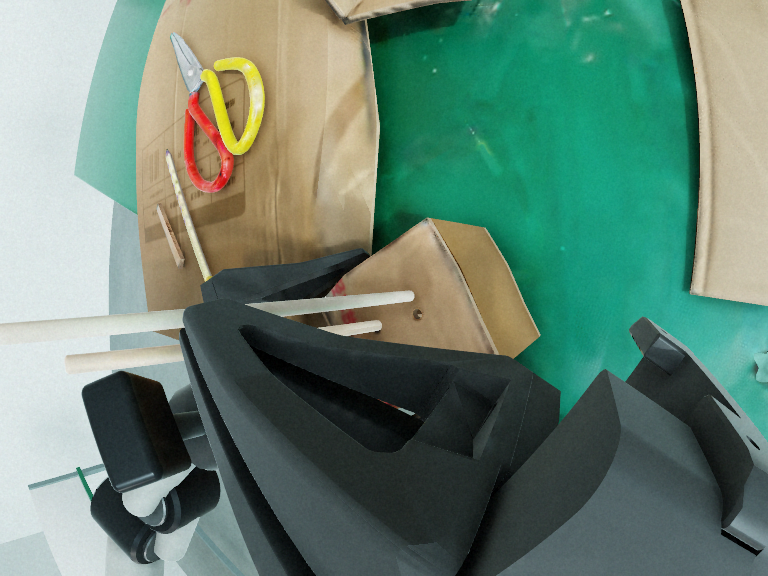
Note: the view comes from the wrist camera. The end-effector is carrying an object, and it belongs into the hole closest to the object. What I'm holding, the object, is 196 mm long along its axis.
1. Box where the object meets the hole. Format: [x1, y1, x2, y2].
[340, 260, 440, 360]
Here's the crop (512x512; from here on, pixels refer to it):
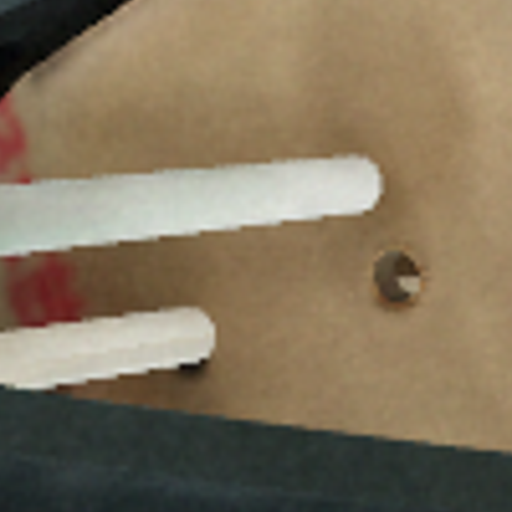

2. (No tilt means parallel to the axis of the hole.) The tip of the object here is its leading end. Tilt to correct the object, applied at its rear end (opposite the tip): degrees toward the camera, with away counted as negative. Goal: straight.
3°

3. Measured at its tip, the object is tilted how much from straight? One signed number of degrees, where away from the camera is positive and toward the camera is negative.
-3°

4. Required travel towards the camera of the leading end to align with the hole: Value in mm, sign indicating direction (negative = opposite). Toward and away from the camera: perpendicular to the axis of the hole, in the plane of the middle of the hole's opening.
1

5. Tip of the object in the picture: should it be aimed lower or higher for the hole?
higher

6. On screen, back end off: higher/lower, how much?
Higher, 3°
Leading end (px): (362, 183)
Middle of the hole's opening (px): (396, 276)
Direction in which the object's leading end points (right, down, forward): [0.60, -0.04, 0.80]
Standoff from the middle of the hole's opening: 1 mm
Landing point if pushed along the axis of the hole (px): (366, 182)
